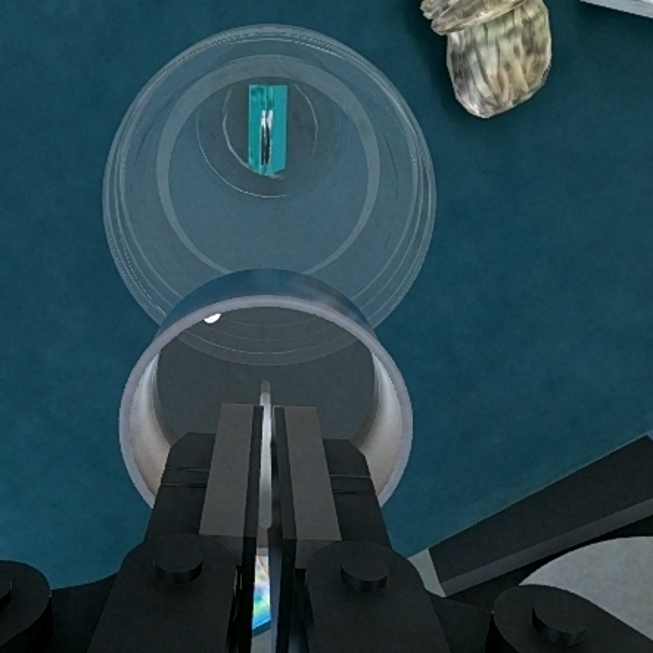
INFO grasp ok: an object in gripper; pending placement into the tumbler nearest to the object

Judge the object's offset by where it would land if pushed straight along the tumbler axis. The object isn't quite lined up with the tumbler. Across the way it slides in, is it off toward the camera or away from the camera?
away
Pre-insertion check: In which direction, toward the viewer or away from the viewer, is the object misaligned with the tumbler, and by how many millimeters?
Away from the viewer, 33 mm
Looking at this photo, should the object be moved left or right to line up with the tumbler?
It should be moved right.
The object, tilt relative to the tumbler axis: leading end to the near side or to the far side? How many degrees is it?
0 degrees
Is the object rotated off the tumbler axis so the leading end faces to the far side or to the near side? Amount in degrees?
0 degrees
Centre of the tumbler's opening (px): [268, 214]
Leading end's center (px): [265, 383]
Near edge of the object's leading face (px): [264, 267]
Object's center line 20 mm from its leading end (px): [265, 431]
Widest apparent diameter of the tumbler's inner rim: 297 px
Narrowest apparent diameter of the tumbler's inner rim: 291 px
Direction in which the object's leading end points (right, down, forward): [0.01, -0.37, 0.93]
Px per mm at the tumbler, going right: 5.4
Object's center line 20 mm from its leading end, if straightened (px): [265, 431]
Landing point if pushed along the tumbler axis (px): [265, 380]
